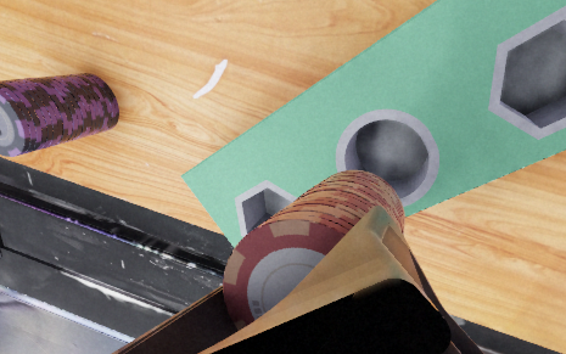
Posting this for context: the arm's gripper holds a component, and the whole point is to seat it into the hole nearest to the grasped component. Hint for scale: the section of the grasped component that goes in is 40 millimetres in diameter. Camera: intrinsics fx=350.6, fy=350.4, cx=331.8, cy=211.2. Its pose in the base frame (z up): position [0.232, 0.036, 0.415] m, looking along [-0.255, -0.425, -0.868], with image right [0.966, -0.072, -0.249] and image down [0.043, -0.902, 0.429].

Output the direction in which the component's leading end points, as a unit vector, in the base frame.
[-0.02, -0.17, -0.98]
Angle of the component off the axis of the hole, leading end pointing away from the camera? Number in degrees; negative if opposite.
10
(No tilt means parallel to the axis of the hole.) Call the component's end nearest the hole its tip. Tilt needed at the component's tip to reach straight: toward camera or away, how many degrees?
Toward, 10°
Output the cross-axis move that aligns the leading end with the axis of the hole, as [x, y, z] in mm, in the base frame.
[7.5, 10.6, 0.0]
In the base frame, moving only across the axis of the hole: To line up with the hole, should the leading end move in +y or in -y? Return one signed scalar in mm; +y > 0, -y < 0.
11
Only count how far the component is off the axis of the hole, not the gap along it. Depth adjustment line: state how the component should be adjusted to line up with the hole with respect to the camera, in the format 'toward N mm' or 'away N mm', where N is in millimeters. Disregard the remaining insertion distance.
toward 13 mm
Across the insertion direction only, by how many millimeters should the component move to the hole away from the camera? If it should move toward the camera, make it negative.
-13 mm
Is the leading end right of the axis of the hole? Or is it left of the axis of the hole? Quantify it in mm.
left, 3 mm
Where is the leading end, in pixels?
(354, 218)
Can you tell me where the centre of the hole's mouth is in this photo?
(385, 162)
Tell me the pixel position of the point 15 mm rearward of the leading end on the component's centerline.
(347, 230)
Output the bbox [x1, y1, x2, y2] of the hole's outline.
[344, 119, 428, 200]
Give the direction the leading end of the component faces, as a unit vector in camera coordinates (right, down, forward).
[0.24, -0.27, 0.93]
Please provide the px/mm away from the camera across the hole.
2.0
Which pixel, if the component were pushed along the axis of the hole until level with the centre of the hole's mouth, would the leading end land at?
(370, 182)
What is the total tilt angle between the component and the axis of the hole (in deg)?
10°
